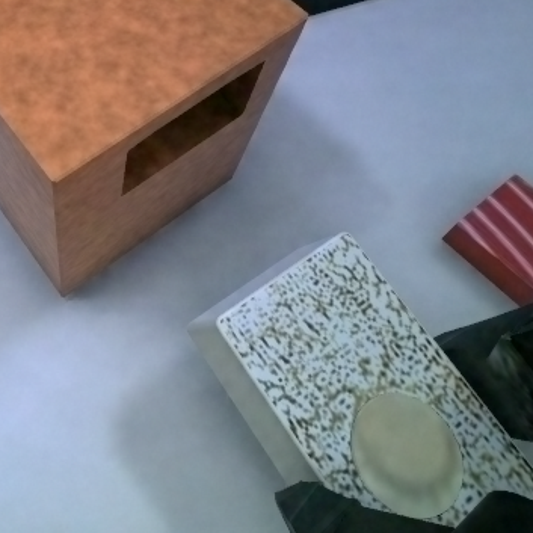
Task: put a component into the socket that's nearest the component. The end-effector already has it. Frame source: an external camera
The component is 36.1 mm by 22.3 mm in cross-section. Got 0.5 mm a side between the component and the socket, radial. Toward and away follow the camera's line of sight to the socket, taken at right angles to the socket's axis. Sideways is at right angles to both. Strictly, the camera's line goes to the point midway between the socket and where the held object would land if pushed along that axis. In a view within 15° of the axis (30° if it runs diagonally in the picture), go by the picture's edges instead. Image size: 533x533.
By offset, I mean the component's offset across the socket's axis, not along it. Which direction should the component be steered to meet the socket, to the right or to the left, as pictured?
It should be steered to the right.

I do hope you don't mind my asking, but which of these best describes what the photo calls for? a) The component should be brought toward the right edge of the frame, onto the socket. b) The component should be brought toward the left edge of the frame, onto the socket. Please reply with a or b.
a

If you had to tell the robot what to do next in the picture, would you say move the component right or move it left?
I'd say move it right.

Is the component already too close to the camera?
No

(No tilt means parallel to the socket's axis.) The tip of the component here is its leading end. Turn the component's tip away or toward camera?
away

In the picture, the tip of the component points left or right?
right
